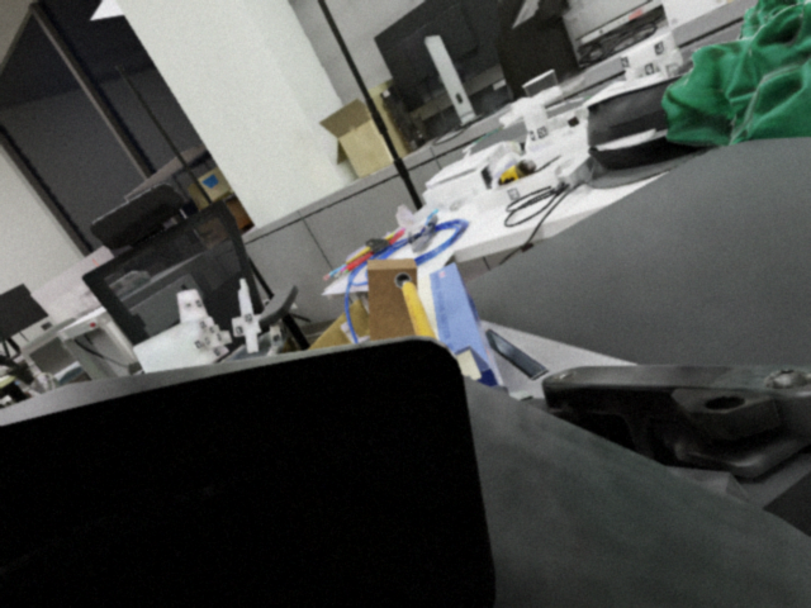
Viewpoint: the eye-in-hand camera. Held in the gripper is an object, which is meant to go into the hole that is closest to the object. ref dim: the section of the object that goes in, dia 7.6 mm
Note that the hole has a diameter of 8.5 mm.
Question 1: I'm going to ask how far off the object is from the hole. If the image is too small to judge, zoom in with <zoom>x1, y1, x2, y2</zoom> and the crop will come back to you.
<zoom>310, 230, 440, 360</zoom>
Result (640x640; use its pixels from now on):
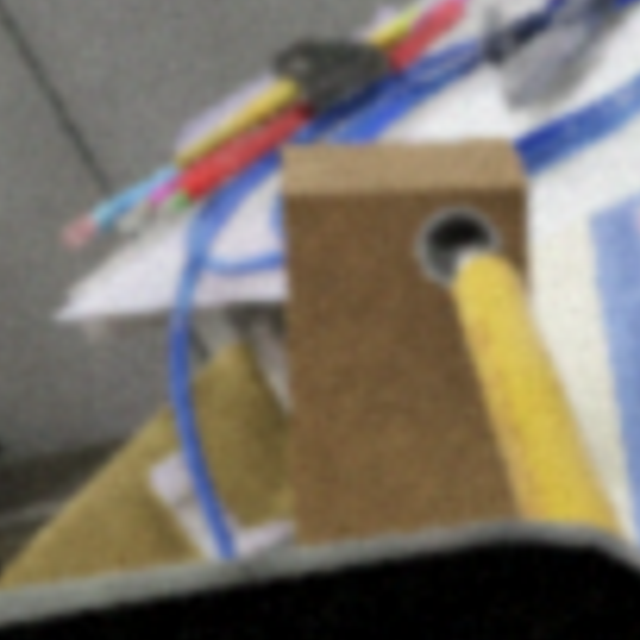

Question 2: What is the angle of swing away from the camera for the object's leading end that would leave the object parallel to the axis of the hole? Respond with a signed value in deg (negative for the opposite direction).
-1

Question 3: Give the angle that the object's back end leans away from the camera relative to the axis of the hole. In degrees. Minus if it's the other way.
-1

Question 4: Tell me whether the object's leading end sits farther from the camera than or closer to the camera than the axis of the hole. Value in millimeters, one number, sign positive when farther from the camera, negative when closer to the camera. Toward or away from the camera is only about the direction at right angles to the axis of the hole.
-2.0

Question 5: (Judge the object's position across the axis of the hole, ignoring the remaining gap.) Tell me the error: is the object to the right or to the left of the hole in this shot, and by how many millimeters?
To the right, 1.9 millimeters

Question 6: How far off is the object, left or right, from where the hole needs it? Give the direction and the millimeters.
1.9 mm right
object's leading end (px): x=478, y=264
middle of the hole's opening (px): x=458, y=247
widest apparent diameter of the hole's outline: 68 px
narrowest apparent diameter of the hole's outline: 65 px
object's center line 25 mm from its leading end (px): x=497, y=317
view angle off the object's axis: 14°
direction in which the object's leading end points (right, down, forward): [-0.08, -0.27, 0.96]
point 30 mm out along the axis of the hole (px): x=476, y=314

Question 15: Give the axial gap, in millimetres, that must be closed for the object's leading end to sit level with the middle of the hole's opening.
Hard to tell at this size: about 11 to 45 mm. A closer look would help.
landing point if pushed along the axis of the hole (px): x=468, y=228
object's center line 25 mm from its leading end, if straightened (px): x=496, y=324
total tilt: 2°
